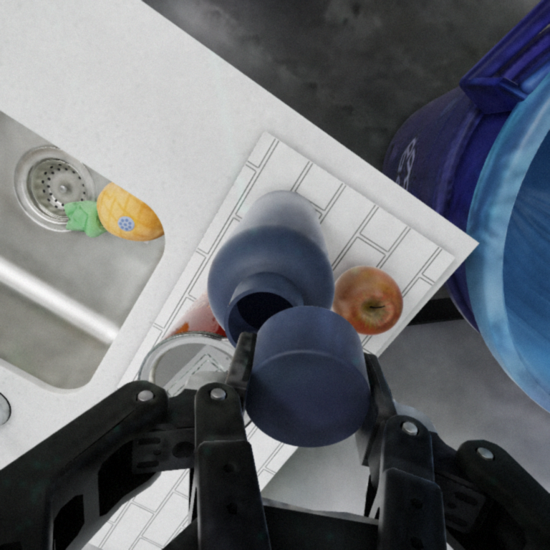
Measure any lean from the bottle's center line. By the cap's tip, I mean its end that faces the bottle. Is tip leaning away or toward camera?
toward
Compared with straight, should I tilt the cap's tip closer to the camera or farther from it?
Farther from the camera.
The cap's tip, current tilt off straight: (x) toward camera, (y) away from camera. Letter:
x
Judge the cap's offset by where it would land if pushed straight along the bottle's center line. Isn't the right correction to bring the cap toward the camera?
No
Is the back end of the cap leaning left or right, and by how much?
Left, 2°
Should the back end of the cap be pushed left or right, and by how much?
Right, 2°
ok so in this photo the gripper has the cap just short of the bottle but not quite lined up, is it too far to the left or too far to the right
too far to the right
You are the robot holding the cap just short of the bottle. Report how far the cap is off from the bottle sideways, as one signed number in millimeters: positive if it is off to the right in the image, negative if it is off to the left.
+19.1 mm
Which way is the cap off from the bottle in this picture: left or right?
right
